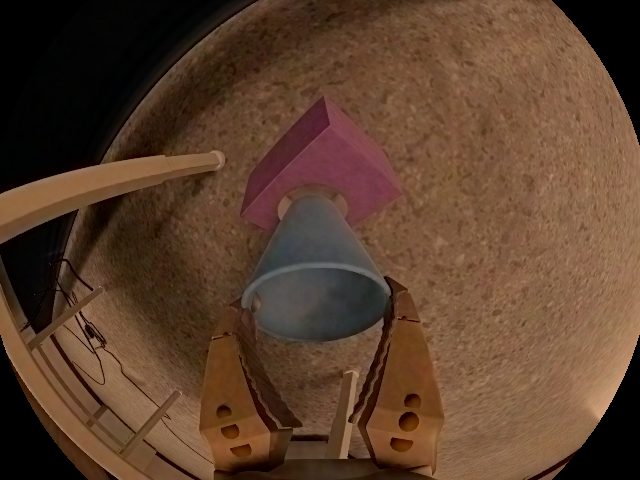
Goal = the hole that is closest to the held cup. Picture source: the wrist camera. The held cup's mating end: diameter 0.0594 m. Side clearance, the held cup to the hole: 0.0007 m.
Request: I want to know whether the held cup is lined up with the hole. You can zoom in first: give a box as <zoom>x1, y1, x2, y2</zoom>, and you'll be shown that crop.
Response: <zoom>180, 130, 420, 370</zoom>
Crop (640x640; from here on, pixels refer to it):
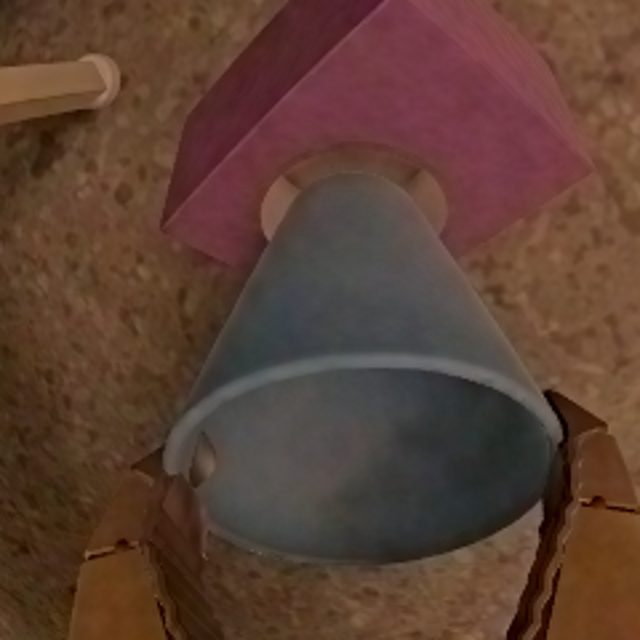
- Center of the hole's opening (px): [354, 219]
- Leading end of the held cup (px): [351, 226]
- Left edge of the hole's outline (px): [261, 224]
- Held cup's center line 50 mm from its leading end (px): [357, 342]
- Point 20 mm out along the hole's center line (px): [356, 268]
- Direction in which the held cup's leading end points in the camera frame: [-0.05, -0.67, 0.74]
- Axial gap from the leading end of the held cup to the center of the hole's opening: 6.9 mm
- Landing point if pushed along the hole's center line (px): [351, 210]
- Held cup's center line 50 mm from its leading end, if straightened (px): [358, 366]
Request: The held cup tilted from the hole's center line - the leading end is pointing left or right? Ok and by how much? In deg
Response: 0°
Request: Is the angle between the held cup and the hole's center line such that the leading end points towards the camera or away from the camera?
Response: Away
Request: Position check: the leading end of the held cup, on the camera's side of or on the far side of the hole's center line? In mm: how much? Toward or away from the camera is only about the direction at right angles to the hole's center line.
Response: Camera's side, 4.6 mm
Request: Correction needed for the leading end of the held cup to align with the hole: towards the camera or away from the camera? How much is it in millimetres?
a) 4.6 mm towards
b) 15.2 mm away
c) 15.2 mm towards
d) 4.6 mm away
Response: d
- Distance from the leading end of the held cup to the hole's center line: 4.6 mm
